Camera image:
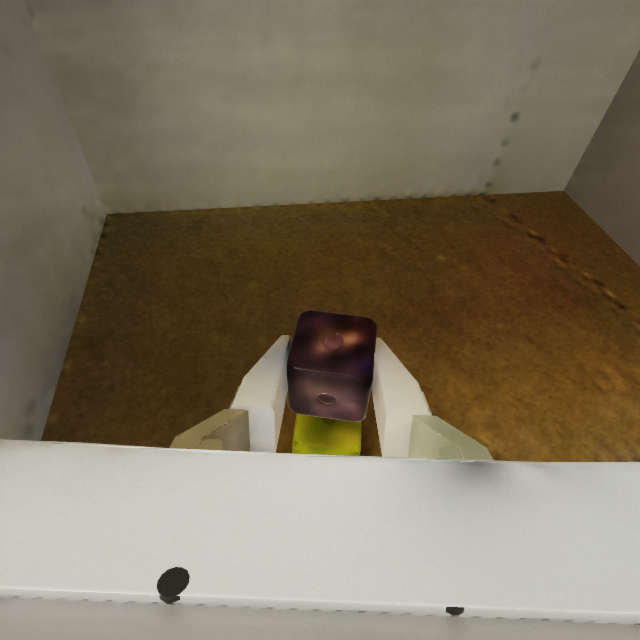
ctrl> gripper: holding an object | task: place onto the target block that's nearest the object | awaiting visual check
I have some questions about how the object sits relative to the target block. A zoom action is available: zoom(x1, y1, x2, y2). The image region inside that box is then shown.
zoom(190, 290, 380, 480)
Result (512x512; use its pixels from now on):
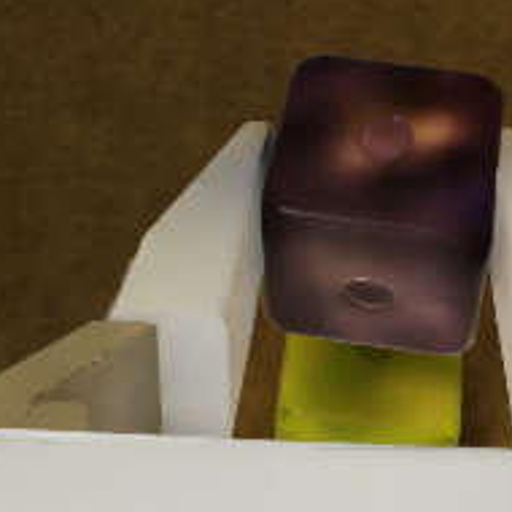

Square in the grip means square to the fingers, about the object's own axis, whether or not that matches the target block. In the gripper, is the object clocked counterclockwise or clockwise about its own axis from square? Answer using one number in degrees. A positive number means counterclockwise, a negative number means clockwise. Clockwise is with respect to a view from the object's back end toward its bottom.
-6.7

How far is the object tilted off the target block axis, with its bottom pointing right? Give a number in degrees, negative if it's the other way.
1.1

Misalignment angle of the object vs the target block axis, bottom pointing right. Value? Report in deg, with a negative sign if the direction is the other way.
1.1

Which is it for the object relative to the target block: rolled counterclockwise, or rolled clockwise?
Clockwise

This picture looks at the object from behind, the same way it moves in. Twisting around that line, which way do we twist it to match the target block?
Counterclockwise.

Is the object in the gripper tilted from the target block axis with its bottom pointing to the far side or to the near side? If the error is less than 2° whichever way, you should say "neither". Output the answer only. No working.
neither

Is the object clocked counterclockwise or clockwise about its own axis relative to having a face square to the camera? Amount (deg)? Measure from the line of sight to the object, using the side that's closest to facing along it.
Clockwise, 4.8°

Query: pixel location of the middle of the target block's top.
[373, 341]

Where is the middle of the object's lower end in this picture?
[379, 263]

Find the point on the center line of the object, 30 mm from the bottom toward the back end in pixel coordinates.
[385, 159]

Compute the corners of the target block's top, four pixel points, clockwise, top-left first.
[298, 261], [459, 276], [455, 430], [277, 412]

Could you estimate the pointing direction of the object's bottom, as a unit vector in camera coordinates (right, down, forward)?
[-0.01, 0.67, 0.74]

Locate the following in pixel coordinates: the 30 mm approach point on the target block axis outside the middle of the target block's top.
[381, 258]

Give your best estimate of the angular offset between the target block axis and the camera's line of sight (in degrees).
28.8°

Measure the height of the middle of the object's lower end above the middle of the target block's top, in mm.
28 mm

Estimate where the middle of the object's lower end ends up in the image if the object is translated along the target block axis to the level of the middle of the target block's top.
[371, 340]

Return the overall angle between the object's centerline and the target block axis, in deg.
1.2°
